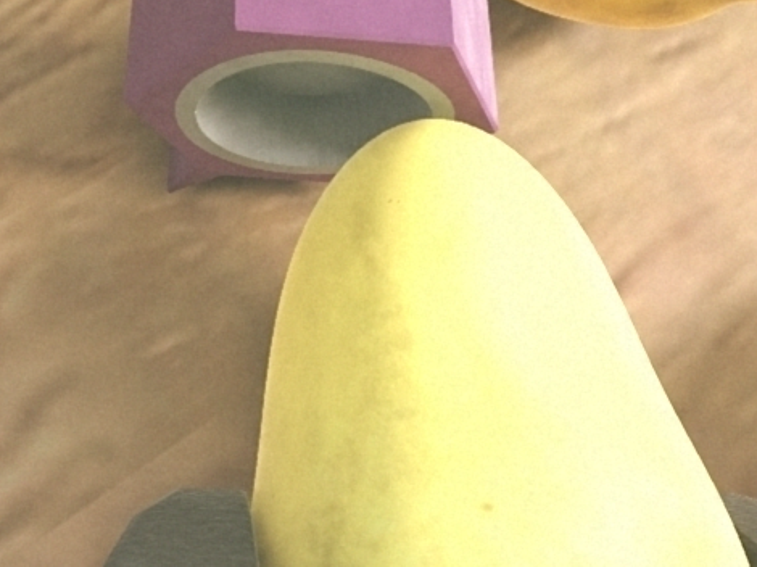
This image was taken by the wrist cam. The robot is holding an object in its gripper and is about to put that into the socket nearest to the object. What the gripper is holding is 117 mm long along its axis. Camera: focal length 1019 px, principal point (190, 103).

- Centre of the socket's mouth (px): (312, 119)
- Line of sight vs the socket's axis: 64.2 deg
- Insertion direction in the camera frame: [0.05, -0.89, 0.45]
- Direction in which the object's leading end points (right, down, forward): [0.03, -0.91, 0.41]
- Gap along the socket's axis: 3 mm
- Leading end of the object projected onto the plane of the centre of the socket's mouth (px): (427, 110)
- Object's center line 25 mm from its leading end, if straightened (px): (438, 289)
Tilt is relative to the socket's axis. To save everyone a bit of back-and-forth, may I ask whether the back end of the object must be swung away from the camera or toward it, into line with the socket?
Toward
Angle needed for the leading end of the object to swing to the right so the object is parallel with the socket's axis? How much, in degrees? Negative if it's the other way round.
+1.0
